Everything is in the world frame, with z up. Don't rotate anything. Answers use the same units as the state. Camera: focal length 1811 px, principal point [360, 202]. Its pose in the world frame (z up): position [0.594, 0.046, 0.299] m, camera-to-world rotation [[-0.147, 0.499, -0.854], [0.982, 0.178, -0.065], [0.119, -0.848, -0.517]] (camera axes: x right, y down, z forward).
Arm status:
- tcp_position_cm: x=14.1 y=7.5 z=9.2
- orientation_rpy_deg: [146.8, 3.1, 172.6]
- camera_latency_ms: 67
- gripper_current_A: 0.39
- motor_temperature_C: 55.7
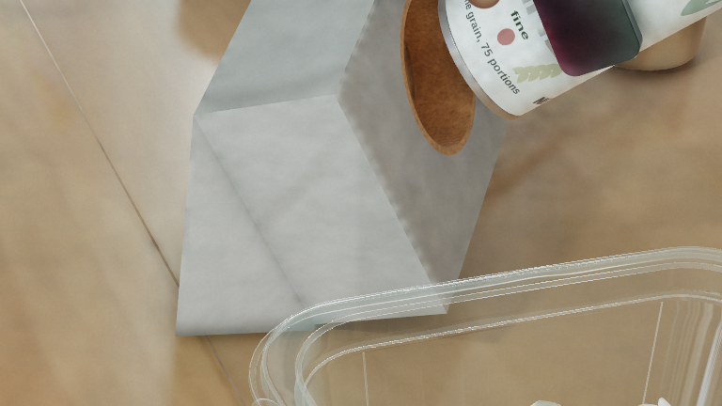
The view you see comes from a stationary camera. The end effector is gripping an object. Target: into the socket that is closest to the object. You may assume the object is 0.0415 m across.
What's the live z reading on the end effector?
9.2

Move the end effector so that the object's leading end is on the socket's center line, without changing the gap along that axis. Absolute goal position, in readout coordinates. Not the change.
x=14.5 y=7.4 z=9.1
